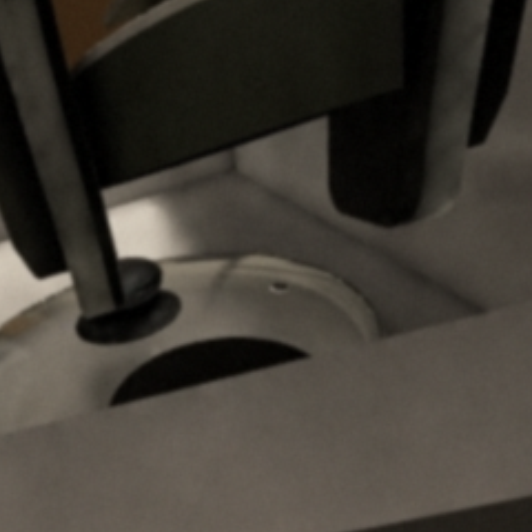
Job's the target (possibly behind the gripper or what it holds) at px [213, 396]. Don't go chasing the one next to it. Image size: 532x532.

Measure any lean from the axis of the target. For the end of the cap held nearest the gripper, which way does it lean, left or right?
left
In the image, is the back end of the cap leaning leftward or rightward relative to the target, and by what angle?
Leftward, 3°
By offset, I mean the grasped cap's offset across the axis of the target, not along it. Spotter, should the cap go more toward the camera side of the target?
Yes
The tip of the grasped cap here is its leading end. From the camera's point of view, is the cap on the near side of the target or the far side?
The far side.
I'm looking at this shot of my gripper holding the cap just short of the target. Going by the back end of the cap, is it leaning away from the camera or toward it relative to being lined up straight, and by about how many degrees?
Away from the camera, 12°
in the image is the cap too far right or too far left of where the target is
too far right
